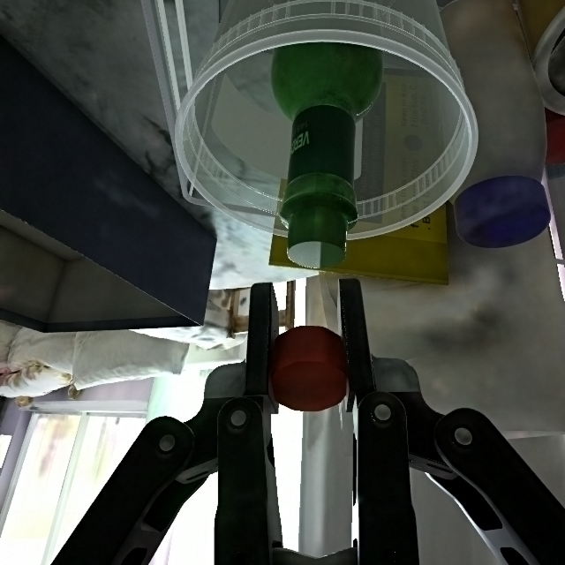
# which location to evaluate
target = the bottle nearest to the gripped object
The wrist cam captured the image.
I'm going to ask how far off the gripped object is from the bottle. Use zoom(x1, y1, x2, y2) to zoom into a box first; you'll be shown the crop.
zoom(170, 180, 410, 420)
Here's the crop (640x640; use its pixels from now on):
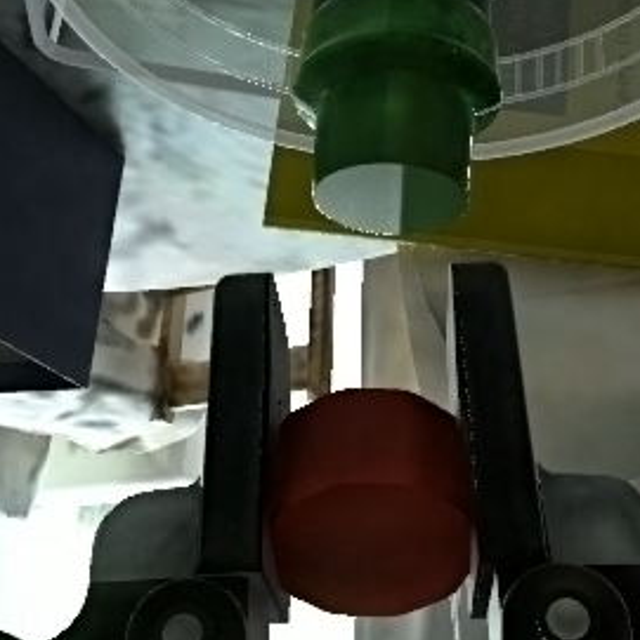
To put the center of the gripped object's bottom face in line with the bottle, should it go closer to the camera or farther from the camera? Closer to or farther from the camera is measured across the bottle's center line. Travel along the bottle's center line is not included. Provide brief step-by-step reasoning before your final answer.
Leading end at (369, 457), bottle at (389, 201)
Gap along the axis ≈ 33.2 mm
Pushed straight on, it lands at (385, 207)
Its miss has a component of 6.6 px farther from the camera
Scale that way ≈ 3.5 px/mm
Offset = 6.6 / 3.5 = 1.9 mm
So: closer
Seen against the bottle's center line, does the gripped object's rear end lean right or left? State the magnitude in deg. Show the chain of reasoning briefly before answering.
Leading end at (369, 457)
10 mm back along its center line: (371, 523)
If it were straight, that would be at (363, 542)
The difference has a component of 6.5 px right
At about 8.89 px/mm, that's 6.5 / 8.89 = 0.7 mm
Its rear end leans asin(0.7 / 10) = 4° that way, so its leading end points left
So: 4° right
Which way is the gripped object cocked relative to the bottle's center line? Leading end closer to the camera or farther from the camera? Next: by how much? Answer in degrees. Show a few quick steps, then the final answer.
If it were straight, the gripped object would be seen about 76° from end-on
It's seen about 46° from end-on
Its rear end leans 76 - 46 = 30° closer to the camera, so its leading end points farther from the camera
So: 30° farther
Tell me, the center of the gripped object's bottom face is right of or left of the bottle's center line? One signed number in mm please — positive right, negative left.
-0.6
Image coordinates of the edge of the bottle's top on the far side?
(387, 235)
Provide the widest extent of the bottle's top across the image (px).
157
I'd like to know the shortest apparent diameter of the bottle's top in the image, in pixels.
72
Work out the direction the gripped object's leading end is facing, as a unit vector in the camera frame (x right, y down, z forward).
[0.03, -0.60, 0.80]
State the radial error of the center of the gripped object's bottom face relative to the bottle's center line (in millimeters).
2.0
